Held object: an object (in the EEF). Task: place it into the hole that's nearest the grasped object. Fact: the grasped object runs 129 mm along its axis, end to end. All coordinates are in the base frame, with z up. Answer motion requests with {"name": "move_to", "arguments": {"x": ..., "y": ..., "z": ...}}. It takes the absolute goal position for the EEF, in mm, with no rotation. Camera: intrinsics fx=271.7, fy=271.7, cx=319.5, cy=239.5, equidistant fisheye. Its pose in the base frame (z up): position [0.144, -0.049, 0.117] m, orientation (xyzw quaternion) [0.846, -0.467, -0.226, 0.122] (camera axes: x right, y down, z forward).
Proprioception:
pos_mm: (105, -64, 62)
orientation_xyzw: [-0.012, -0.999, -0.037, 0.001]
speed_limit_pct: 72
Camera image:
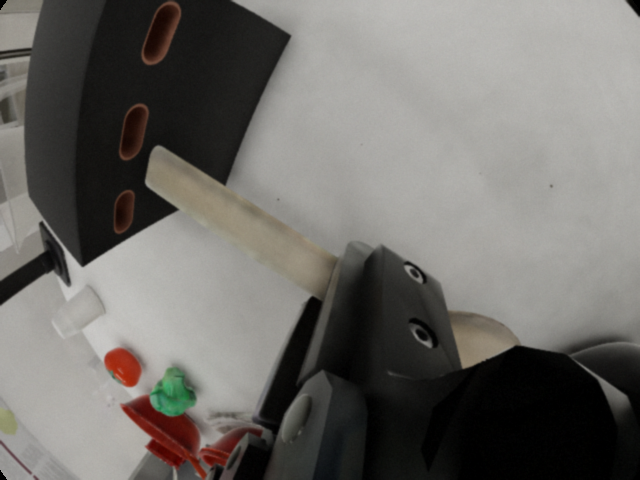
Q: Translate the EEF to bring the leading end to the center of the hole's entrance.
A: {"name": "move_to", "arguments": {"x": 112, "y": -56, "z": 64}}
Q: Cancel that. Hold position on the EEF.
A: {"name": "move_to", "arguments": {"x": 105, "y": -64, "z": 62}}
